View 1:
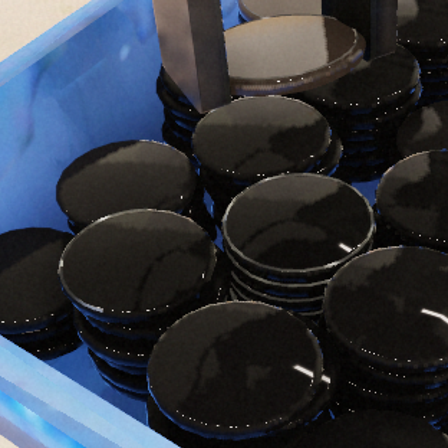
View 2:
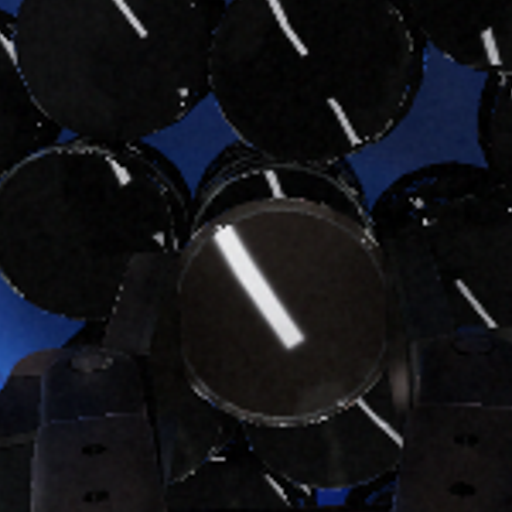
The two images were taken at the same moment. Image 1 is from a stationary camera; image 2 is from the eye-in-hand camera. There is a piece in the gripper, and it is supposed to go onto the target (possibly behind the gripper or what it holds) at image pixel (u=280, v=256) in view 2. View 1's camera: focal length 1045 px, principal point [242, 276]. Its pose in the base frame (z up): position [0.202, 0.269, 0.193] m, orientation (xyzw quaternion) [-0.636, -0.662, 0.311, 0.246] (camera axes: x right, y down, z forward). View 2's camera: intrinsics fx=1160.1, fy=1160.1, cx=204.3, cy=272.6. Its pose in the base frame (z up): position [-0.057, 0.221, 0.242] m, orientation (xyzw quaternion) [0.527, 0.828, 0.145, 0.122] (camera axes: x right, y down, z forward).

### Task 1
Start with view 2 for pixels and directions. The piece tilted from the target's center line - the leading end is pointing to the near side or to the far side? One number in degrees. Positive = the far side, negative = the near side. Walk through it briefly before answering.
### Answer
Leading end at [281, 311]
10 mm back along its center line: [281, 326]
If it were straight, that would be at [282, 337]
The difference has a component of 10.4 px to the near side
At about 6.03 px/mm, that's 10.4 / 6.03 = 1.7 mm
Its tail end leans asin(1.7 / 10) = 10° that way, so its leading end points to the far side
Final answer: 10

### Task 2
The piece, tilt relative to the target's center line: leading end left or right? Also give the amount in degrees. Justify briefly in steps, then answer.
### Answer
Leading end at [281, 311]
10 mm back along its center line: [281, 326]
If it were straight, that would be at [282, 337]
The difference has a component of 0.1 px left
At about 6.64 px/mm, that's 0.1 / 6.64 = 0.0 mm
Its tail end leans asin(0.0 / 10) = 0° that way
Final answer: 0°

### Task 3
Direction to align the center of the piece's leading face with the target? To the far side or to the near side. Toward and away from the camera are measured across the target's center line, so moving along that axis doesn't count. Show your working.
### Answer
View 2: leading end at [281, 311], target at [280, 256]
View 1: leading end at [279, 59], target at [297, 215]
Let g be the gap along the axis, d the offset away from view 2's camera, and s the offset to the right in view 2
s ≈ -0.2 mm
In view 2 it looks 8.8 mm out along the axis: 0.36 g + 0.93 d = 8.8
In view 1 it looks 33.4 mm out along the axis: 0.76 g - 0.59 d + 0.26 s = 33.4
Solving: g = 39.5 mm, d = -5.8 mm
Final answer: far side
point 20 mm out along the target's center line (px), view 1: [294, 146]
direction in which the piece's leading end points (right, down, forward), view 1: [0.14, 0.82, 0.56]
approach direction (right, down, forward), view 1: [0.07, 0.72, 0.69]
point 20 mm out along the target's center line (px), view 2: [282, 296]
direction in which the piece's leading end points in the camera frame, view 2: [0.06, -0.20, 0.98]
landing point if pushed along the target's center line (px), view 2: [278, 228]
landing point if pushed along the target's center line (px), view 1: [286, 202]

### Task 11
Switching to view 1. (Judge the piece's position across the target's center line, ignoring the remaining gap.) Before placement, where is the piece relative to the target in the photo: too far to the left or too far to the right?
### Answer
It's too far to the left.
